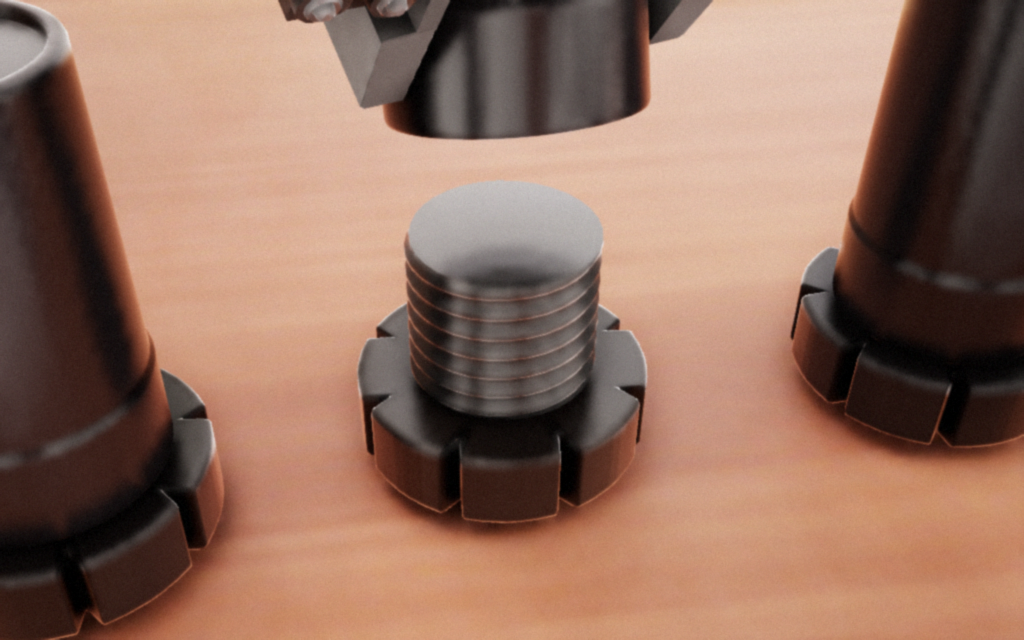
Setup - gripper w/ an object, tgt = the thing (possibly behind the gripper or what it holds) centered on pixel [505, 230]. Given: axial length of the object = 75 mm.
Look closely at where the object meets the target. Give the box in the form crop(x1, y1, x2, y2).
crop(260, 0, 730, 470)
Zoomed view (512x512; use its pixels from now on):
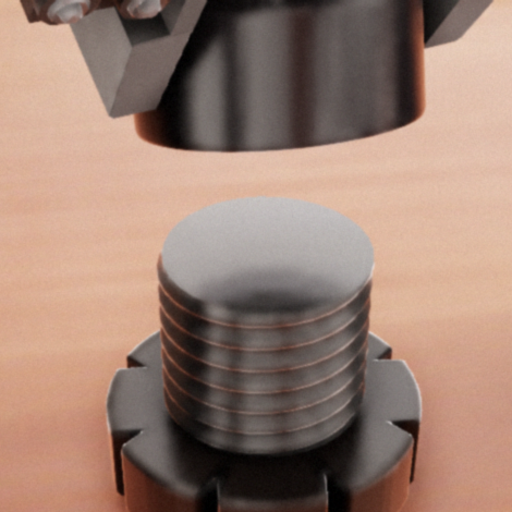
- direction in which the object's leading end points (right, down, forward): [0.08, 0.93, 0.37]
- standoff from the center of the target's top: 24.6 mm
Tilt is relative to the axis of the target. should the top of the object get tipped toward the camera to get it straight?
yes
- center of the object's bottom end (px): (280, 120)
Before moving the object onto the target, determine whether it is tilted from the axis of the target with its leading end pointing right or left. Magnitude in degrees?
right, 5°
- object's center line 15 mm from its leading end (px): (272, 16)
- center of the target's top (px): (267, 251)
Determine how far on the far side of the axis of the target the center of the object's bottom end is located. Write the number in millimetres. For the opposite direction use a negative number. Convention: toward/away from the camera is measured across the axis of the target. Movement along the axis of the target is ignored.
-2.3
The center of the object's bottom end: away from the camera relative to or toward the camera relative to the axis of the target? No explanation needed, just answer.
toward
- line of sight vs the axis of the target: 57°
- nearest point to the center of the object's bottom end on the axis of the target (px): (268, 113)
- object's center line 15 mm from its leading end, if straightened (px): (281, 23)
